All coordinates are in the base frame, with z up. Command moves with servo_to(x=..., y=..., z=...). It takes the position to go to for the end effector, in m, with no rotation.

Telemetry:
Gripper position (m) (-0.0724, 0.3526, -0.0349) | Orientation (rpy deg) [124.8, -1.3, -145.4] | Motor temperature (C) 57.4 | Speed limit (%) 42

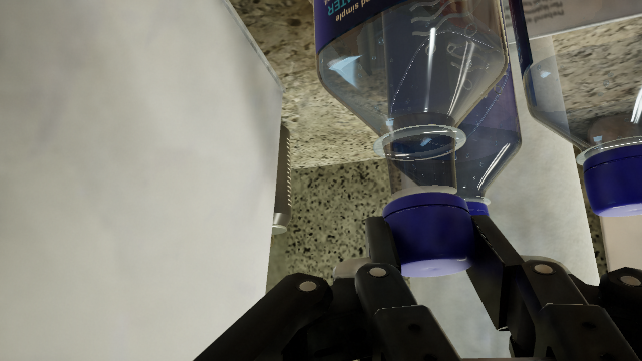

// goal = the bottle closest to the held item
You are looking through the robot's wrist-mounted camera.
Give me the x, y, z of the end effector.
(-0.0724, 0.3526, -0.0349)
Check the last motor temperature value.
57.4 C
